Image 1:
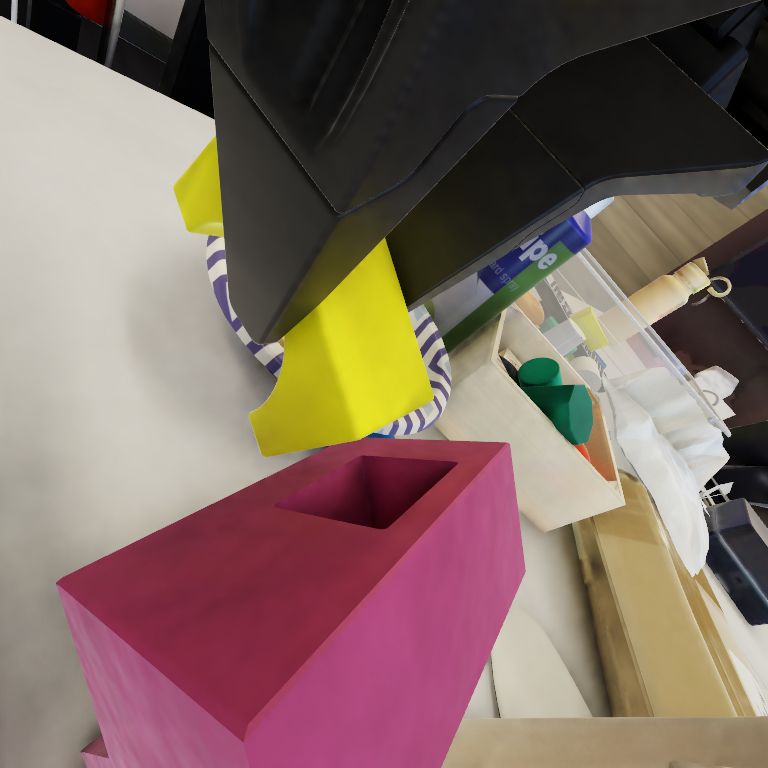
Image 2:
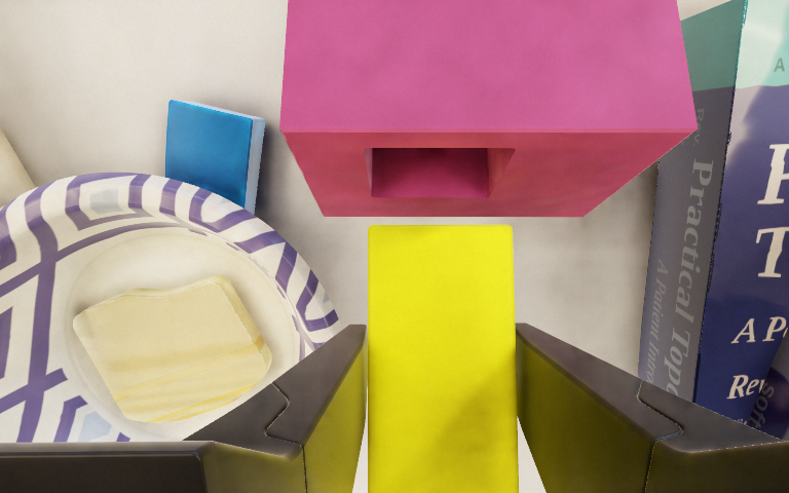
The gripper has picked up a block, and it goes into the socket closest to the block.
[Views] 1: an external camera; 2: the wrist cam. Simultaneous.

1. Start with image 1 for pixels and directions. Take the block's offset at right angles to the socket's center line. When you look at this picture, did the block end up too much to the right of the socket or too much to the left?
left
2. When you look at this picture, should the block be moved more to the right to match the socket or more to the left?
right
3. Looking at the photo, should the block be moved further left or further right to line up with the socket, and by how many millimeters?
Further right, 1.6 mm
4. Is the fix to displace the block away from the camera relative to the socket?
No
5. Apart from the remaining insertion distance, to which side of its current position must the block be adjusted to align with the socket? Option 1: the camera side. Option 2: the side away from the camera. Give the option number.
1
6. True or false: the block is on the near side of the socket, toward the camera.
False
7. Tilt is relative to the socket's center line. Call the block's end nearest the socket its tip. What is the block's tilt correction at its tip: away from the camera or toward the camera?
The tip needs 6° away from the camera.
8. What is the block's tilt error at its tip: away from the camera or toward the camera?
The tip is off by 6° toward the camera.
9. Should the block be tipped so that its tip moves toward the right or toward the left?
Its tip should move toward the left.
